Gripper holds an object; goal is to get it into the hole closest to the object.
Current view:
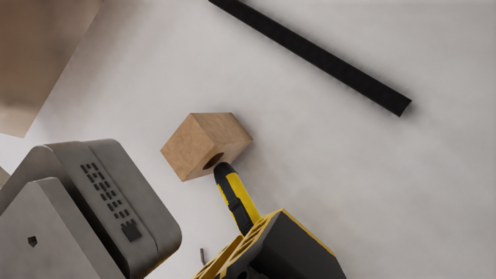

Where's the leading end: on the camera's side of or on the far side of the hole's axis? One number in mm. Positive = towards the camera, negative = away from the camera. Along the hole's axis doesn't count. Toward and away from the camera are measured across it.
-9.8

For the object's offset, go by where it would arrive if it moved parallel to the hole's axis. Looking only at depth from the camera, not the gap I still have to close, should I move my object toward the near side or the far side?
Toward the near side.

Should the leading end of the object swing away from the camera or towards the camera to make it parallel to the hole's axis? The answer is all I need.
Towards

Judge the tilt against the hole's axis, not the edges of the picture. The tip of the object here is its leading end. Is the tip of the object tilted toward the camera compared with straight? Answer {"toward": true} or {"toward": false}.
{"toward": false}

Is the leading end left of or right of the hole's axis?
Right

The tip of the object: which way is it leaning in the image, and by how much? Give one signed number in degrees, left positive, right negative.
-8°

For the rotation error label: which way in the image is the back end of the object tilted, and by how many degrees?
Left, 8°

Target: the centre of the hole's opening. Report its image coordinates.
[213, 161]

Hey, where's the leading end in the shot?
[220, 166]

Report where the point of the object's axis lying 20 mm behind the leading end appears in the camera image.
[234, 193]

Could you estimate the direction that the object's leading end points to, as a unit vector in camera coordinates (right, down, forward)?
[-0.46, -0.76, 0.46]

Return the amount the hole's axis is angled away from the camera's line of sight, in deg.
73

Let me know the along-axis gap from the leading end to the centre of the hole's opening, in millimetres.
2.2

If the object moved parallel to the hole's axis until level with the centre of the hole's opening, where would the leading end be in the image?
[218, 163]
